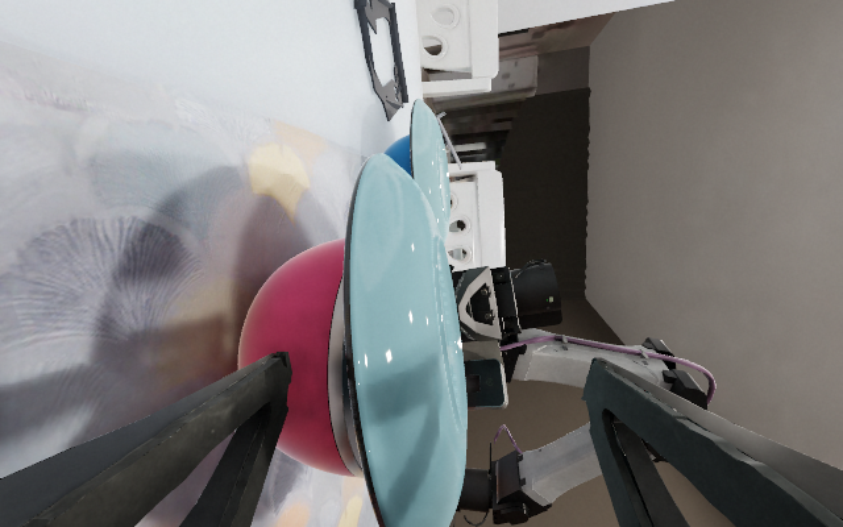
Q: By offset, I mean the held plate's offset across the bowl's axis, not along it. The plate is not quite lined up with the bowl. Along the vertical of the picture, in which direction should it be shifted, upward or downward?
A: Downward
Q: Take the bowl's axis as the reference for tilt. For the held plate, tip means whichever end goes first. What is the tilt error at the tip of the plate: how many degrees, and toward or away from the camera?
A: 2° toward the camera
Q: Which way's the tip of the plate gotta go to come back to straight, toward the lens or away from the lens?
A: Away
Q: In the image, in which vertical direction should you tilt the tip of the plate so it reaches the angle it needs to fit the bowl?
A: Up
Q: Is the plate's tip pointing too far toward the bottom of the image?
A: Yes
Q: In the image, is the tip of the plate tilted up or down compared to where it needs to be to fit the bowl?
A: down
